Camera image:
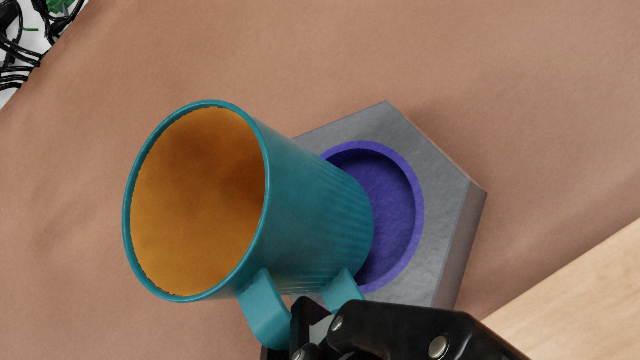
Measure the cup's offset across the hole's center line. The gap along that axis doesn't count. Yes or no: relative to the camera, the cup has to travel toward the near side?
Yes
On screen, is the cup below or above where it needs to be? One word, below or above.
below
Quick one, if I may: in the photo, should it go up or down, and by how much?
Up, 12 mm
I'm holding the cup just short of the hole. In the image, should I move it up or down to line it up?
up
